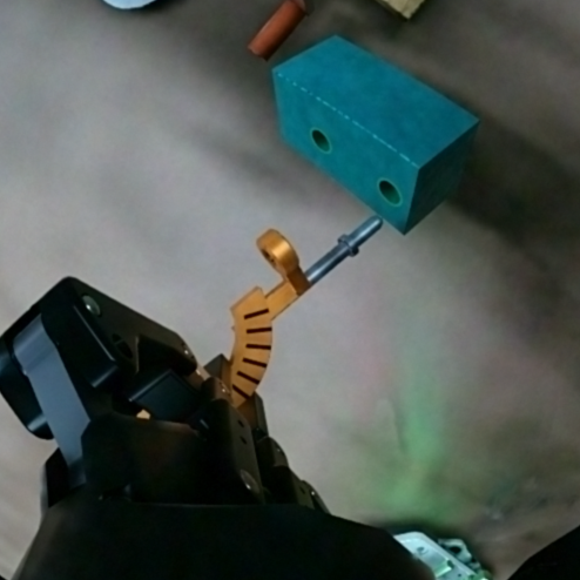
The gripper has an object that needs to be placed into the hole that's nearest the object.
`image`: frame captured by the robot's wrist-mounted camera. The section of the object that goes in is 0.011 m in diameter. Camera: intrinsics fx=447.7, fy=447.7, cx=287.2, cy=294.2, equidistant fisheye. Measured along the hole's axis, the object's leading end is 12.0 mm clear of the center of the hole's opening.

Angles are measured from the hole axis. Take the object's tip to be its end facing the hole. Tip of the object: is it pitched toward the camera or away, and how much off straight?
Toward, 3°
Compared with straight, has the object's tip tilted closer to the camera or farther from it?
Closer to the camera.
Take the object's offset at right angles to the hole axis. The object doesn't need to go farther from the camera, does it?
No, it doesn't.
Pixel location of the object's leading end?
(379, 219)
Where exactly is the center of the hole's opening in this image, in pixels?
(389, 192)
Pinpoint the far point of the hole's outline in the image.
(384, 196)
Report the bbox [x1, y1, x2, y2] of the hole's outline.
[379, 180, 400, 204]
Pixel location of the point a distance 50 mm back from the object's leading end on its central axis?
(298, 287)
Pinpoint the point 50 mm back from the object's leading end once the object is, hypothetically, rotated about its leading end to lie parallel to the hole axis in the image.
(299, 286)
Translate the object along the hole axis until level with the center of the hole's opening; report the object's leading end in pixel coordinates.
(396, 205)
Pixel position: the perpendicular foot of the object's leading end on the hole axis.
(372, 206)
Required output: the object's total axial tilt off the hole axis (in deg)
4°
